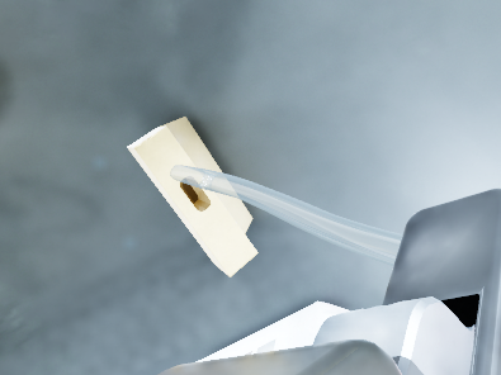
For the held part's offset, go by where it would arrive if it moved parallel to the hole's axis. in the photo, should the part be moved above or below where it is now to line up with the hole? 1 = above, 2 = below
2

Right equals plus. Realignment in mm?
7.0 mm

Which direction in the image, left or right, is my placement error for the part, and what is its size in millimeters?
Left, 7.0 mm

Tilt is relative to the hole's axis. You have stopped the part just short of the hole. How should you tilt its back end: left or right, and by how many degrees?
Left, 8°

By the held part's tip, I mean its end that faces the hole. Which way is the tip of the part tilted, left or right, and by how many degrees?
Left, 8 degrees

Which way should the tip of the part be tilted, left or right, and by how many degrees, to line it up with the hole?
Right, 8 degrees

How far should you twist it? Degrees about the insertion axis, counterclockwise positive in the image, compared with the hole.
-33
